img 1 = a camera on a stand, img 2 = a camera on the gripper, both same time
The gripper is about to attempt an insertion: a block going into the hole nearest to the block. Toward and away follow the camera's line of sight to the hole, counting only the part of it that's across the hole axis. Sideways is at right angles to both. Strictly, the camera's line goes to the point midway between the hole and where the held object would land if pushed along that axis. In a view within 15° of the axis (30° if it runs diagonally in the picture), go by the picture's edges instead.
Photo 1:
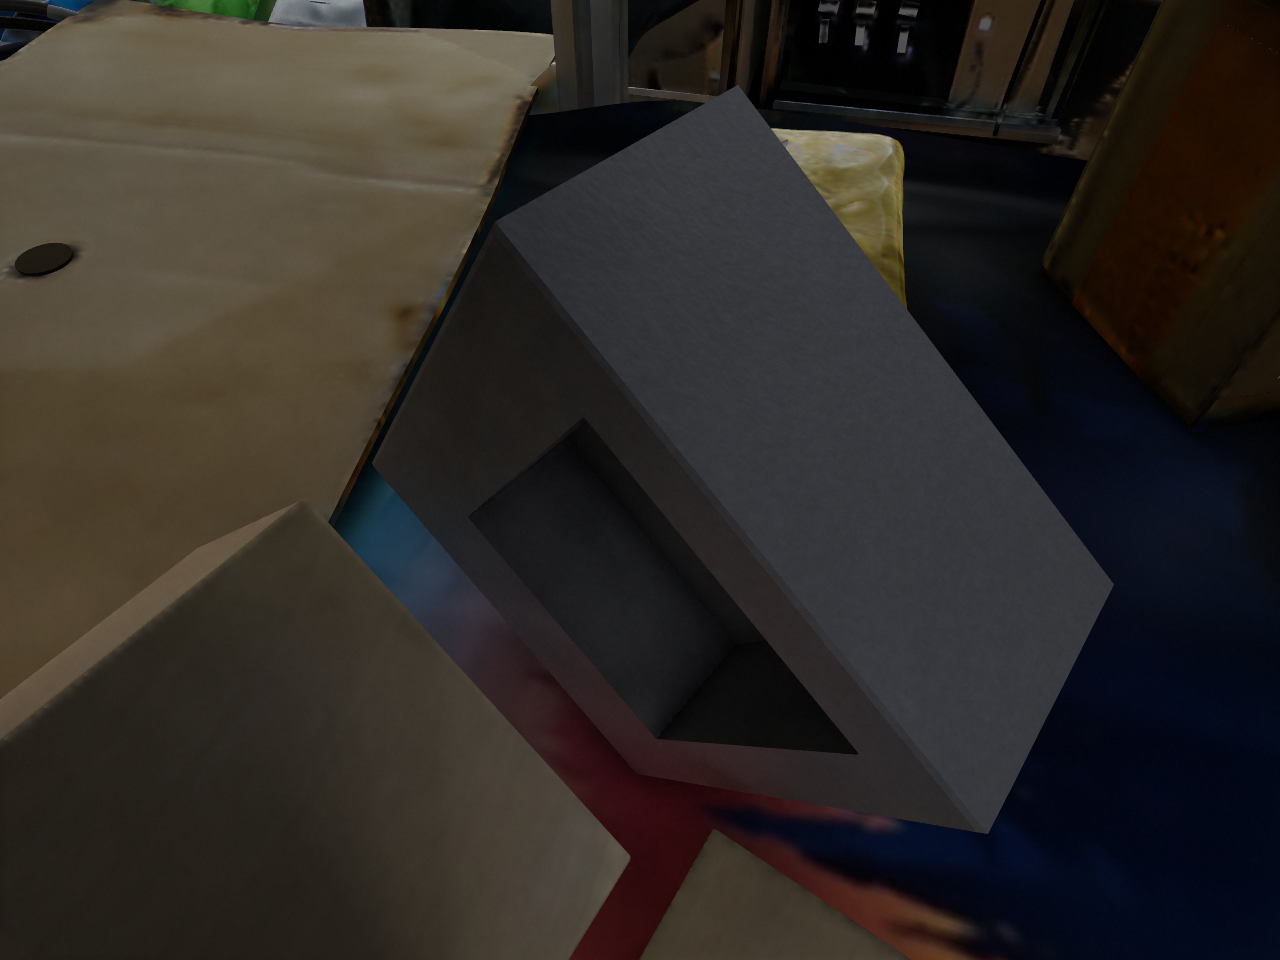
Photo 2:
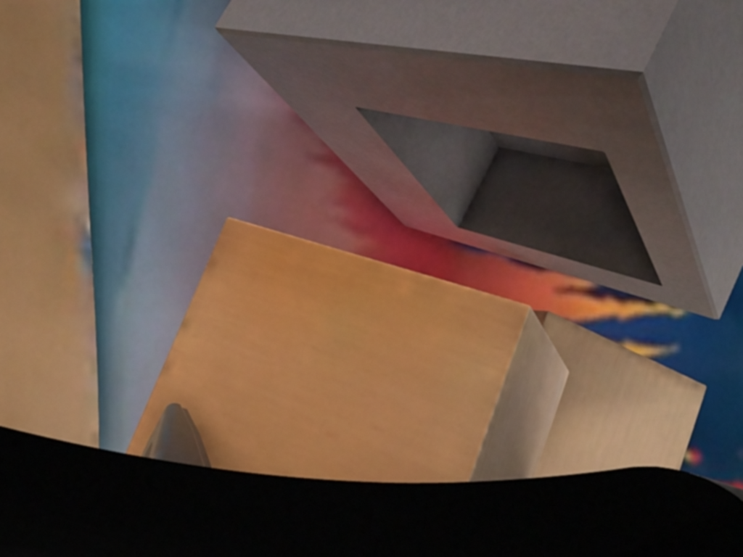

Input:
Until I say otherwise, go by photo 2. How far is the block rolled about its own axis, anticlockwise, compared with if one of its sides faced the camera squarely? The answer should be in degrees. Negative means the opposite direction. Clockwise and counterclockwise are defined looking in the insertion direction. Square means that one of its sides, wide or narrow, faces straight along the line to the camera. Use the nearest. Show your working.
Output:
Across its leading end, its midline runs from [294, 263] to [554, 344]
Square to the camera, that would run from [280, 249] to [550, 352]
So it's rolled about 21° anticlockwise
So: 21

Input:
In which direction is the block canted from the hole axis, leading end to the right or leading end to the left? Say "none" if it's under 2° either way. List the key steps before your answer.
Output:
Leading end at [413, 300]
30 mm back along its center line: [361, 439]
If it were straight, that would be at [345, 432]
The difference has a component of 17.4 px to the right
At about 5.03 px/mm, that's 17.4 / 5.03 = 3.5 mm
Its rear end leans asin(3.5 / 30) = 7° that way, so its leading end points to the left
So: left

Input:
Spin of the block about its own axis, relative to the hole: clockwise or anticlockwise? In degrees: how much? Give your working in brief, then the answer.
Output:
Across its leading end, its midline runs from [294, 263] to [554, 344]
Matched to the hole, that would run from [309, 272] to [546, 336]
So it's rolled about 12° clockwise
So: clockwise, 12°

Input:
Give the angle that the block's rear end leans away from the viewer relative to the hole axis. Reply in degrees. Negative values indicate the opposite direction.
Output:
1

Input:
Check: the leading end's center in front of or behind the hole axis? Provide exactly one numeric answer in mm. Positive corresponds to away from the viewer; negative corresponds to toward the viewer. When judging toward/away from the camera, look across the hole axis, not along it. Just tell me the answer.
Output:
-16.0

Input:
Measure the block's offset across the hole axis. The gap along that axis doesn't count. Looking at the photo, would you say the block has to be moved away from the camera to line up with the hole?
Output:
Yes

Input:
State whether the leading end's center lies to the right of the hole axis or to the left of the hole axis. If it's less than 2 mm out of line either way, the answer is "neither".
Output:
left

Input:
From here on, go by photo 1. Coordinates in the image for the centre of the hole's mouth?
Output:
[627, 614]

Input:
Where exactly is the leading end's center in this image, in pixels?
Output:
[388, 681]

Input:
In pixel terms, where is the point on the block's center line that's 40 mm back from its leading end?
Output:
[127, 955]

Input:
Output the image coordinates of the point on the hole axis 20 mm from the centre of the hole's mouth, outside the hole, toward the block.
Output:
[544, 700]

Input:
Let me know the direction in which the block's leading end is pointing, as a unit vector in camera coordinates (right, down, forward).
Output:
[0.55, -0.62, 0.56]

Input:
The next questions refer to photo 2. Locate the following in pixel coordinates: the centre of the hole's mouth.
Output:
[512, 198]

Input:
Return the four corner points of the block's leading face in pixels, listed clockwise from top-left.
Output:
[226, 215], [531, 305], [569, 371], [344, 297]

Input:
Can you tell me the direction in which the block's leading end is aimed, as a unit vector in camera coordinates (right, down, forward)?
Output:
[0.36, -0.92, 0.16]

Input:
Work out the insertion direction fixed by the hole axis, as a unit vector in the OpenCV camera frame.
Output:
[0.46, -0.87, 0.17]

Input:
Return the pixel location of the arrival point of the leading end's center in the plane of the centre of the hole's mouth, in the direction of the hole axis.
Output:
[488, 157]

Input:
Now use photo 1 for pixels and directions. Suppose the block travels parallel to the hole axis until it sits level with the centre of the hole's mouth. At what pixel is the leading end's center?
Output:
[560, 529]
